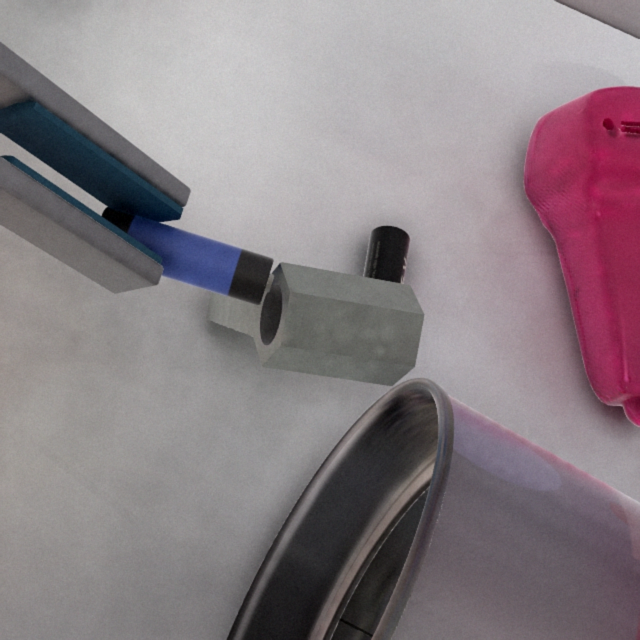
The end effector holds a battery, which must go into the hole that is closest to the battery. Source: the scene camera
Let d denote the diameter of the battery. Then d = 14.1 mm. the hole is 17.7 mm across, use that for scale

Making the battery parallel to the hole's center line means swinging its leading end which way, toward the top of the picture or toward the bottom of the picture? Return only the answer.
up

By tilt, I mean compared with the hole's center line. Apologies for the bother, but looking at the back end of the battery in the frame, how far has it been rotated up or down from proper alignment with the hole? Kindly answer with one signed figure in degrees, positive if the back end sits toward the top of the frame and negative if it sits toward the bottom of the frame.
+8°

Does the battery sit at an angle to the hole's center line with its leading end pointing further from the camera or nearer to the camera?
nearer

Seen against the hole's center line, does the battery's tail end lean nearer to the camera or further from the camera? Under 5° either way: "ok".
further

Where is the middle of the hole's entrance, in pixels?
[270, 314]

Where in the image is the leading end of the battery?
[271, 283]

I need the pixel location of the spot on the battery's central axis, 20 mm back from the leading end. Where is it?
[203, 262]

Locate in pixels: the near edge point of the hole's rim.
[281, 316]

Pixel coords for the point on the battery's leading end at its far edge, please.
[271, 285]

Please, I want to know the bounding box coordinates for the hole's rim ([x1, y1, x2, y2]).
[260, 283, 282, 345]

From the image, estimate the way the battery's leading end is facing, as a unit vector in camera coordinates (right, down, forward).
[0.95, 0.30, 0.04]

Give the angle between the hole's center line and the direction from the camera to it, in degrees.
71

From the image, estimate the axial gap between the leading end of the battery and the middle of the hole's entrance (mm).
1.5

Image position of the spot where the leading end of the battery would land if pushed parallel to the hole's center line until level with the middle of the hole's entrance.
[276, 284]

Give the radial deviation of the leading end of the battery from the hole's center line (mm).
8.5
